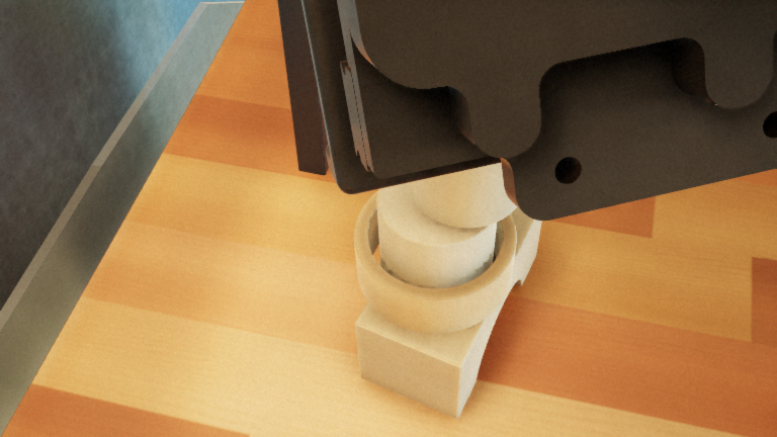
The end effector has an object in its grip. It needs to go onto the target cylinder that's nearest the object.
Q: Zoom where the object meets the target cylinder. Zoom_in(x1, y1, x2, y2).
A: zoom_in(320, 60, 640, 380)
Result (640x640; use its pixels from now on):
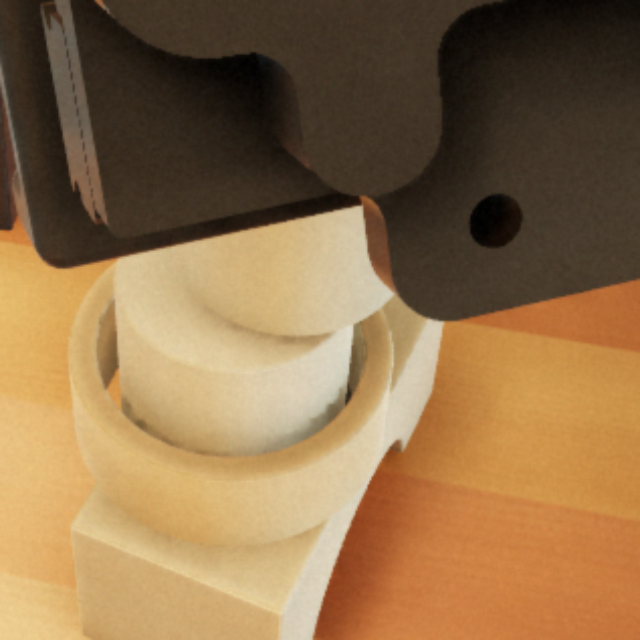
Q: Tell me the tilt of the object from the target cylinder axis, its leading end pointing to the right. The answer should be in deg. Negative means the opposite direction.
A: -1
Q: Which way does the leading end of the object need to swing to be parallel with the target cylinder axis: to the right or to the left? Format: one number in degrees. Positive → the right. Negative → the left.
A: +1
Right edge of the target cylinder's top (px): [359, 278]
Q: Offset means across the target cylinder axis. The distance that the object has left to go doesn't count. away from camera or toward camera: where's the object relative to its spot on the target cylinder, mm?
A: away from camera, 4.0 mm
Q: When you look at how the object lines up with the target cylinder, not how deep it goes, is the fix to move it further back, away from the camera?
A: No
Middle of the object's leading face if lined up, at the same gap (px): [235, 260]
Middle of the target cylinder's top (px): [235, 273]
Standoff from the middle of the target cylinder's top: 2.4 mm
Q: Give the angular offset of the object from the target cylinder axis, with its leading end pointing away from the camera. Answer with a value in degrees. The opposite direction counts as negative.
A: +5
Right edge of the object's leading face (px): [413, 242]
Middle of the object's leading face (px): [291, 236]
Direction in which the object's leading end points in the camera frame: [0.01, 0.56, 0.83]
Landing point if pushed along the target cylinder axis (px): [290, 249]
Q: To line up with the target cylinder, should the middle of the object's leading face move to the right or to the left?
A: Left
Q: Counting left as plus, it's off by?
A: -6.4 mm
